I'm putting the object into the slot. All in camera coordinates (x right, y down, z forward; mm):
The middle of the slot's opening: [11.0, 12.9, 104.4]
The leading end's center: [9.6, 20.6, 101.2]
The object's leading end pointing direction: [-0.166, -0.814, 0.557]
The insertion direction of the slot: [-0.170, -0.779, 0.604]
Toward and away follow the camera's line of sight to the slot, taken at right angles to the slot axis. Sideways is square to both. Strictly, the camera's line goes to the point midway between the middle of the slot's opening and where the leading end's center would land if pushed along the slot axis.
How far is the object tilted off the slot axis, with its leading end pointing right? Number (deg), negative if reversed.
1
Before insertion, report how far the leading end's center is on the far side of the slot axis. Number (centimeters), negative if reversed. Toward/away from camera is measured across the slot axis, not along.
0.2
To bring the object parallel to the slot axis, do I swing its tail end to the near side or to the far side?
near side
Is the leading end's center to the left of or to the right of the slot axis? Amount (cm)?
0.3 cm left
